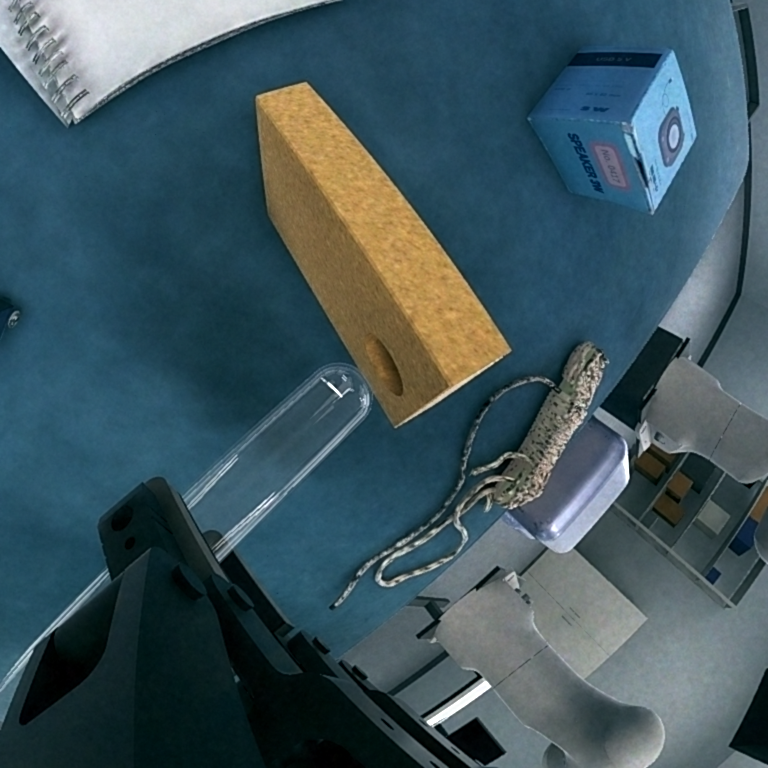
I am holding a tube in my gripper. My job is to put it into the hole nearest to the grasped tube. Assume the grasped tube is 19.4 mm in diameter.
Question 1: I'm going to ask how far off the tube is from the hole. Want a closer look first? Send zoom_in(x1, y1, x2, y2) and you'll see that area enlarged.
zoom_in(160, 190, 490, 520)
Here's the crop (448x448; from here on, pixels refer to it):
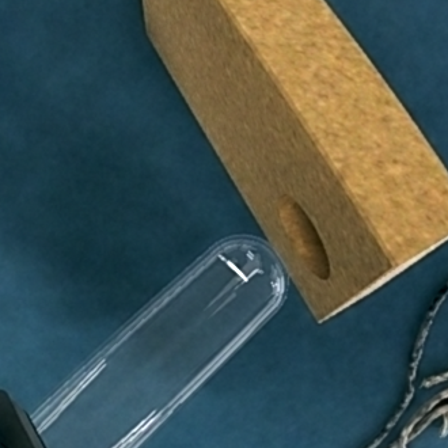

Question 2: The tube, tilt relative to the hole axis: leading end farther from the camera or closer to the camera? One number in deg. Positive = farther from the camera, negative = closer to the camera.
14

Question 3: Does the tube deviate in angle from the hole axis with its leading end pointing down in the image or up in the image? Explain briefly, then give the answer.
Leading end at (272, 252)
50 mm back along its center line: (101, 414)
If it were straight, that would be at (70, 364)
The difference has a component of 55.8 px down in the image
At about 5.01 px/mm, that's 55.8 / 5.01 = 11.1 mm
Its rear end leans asin(11.1 / 50) = 13° that way, so its leading end points up in the image
Answer: Up
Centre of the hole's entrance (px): (302, 237)
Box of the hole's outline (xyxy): [277, 193, 330, 280]
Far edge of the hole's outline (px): (291, 243)
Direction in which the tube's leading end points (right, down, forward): [0.63, -0.62, 0.47]
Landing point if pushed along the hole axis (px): (300, 237)
